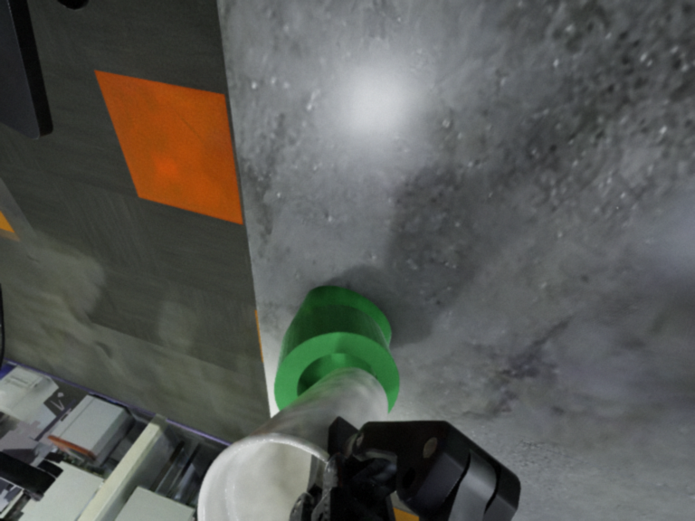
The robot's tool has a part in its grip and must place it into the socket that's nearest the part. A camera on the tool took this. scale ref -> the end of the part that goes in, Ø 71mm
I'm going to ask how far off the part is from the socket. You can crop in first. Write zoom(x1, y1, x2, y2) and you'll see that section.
zoom(260, 221, 560, 521)
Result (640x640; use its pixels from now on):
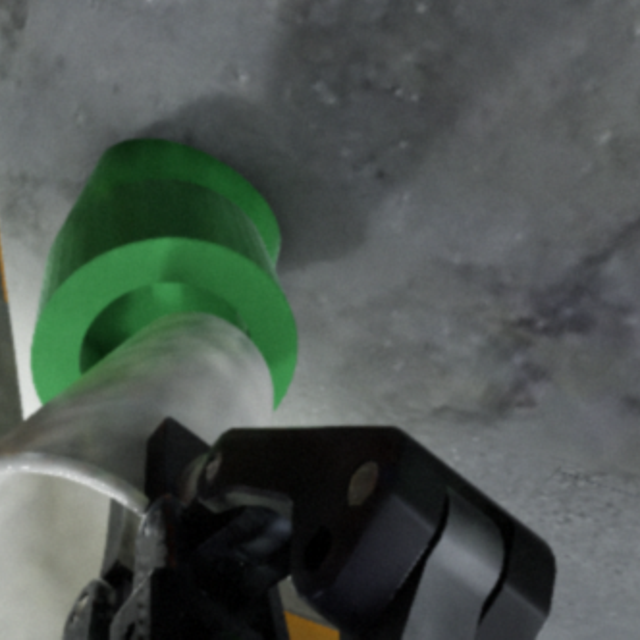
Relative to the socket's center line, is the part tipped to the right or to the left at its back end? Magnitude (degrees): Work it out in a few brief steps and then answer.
Leading end at [195, 387]
50 mm back along its center line: [162, 447]
If it were straight, that would be at [211, 484]
The difference has a component of 43.1 px to the left
At about 2.87 px/mm, that's 43.1 / 2.87 = 15.0 mm
Its back end leans asin(15.0 / 50) = 17° that way, so its leading end points to the right
So: left, 17°
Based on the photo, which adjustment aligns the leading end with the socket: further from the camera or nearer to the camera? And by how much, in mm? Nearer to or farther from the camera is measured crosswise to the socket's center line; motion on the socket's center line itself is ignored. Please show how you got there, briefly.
Leading end at [195, 387], socket at [166, 359]
Gap along the axis ≈ 17.8 mm
Pushed straight in, it lands at [191, 360]
Its miss has a component of 5.3 px further from the camera
Scale that way ≈ 1.94 px/mm
Offset = 5.3 / 1.94 = 2.7 mm
So: nearer, 2.7 mm
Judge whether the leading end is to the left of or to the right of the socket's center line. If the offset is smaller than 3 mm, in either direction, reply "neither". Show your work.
Leading end at [195, 387], socket at [166, 359]
Gap along the axis ≈ 17.8 mm
Pushed straight in, it lands at [191, 360]
Its miss has a component of 24.4 px to the right
Scale that way ≈ 2.29 px/mm
Offset = 24.4 / 2.29 = 10.7 mm
So: right
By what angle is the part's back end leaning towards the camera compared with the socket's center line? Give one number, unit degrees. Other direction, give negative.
18
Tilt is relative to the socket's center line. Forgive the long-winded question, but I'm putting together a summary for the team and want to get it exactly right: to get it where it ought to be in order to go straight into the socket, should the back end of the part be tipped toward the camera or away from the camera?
Away
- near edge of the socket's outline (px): [155, 283]
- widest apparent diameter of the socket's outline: 174 px
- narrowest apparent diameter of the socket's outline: 146 px
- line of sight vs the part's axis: 27°
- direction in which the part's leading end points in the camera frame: [0.24, -0.01, 0.97]
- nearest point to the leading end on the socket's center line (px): [169, 386]
